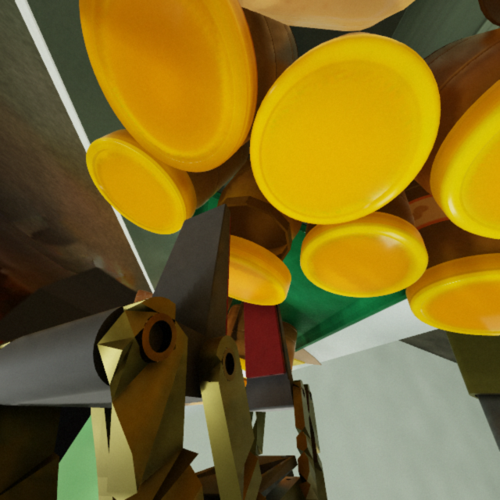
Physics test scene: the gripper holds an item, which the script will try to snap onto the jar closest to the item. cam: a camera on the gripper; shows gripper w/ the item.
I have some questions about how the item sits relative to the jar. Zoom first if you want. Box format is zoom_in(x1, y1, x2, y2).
zoom_in(150, 130, 320, 300)
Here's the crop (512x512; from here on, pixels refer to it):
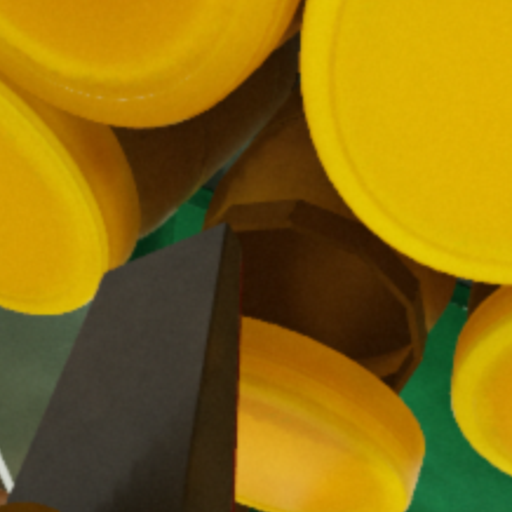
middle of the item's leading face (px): (271, 413)
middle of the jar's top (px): (290, 332)
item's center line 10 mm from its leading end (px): (251, 459)
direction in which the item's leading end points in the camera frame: [0.32, -0.79, 0.51]
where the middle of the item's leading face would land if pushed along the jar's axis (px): (295, 355)

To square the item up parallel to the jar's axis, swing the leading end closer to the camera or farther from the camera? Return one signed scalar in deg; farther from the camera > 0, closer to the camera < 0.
9

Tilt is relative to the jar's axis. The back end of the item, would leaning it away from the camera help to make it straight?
No

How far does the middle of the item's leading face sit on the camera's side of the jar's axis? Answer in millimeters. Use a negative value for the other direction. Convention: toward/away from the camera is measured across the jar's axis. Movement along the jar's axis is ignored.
-6.0

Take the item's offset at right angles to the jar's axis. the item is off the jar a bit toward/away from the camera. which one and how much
away, 6.0 mm
